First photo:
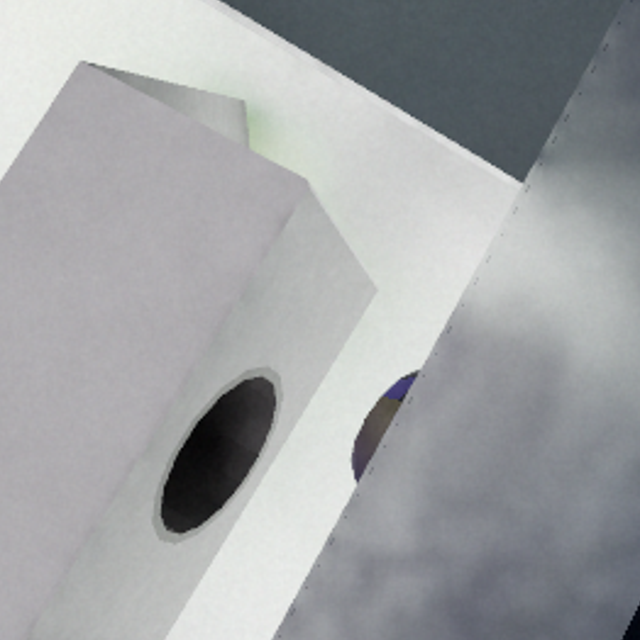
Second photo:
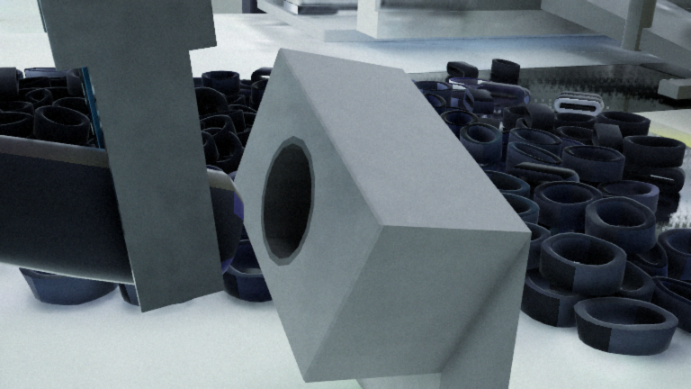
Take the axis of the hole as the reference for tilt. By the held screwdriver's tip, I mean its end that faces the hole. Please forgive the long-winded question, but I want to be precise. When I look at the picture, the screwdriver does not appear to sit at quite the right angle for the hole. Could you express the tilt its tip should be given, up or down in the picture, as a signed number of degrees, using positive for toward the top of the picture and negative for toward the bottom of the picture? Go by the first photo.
-3°
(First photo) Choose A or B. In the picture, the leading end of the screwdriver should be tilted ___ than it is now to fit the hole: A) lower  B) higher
A
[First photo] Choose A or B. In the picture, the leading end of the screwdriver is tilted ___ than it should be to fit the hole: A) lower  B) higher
B
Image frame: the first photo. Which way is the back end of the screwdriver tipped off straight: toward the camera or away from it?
The back end is tipped toward the camera.
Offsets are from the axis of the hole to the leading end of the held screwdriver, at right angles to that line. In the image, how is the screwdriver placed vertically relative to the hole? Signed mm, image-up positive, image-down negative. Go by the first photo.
+17.5 mm
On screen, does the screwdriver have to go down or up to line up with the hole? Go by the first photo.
Down
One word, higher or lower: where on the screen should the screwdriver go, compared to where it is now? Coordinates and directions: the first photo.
lower
